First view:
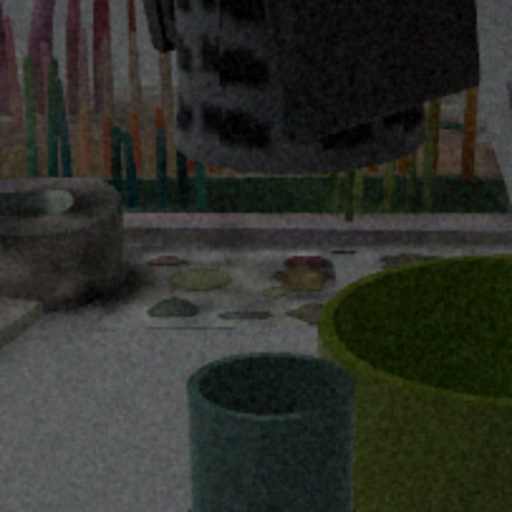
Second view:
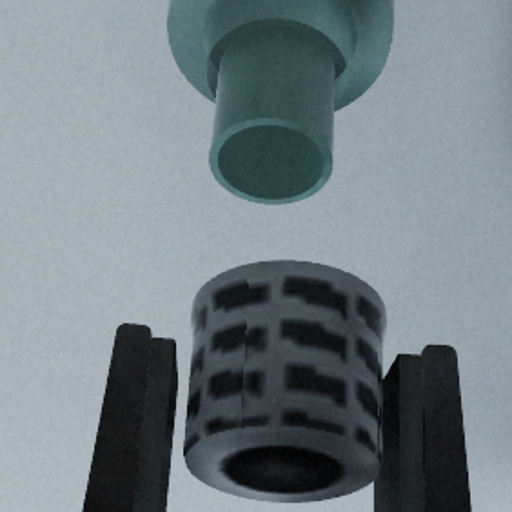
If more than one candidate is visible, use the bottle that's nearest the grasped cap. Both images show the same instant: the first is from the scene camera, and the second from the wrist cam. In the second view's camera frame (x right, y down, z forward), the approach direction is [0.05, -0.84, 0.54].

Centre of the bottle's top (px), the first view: (270, 384)
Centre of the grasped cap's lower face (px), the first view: (300, 136)
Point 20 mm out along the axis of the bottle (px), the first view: (269, 221)
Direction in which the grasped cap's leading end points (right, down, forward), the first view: [0.04, 0.89, 0.46]
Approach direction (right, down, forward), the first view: [0.03, 0.89, 0.45]
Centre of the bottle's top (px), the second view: (270, 164)
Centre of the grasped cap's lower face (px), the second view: (288, 317)
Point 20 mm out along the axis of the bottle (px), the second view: (264, 263)
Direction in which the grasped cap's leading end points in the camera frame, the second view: [0.05, -0.85, 0.52]
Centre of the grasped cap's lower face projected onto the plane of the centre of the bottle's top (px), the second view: (296, 157)
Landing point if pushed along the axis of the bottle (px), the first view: (299, 393)
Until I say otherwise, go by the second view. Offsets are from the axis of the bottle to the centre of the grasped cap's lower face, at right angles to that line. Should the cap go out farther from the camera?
Yes
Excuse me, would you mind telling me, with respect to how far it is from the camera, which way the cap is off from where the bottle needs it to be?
Too near the camera
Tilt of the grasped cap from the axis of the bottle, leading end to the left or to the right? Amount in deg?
0 degrees
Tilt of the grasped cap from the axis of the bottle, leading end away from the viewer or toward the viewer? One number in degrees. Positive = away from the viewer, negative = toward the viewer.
-1
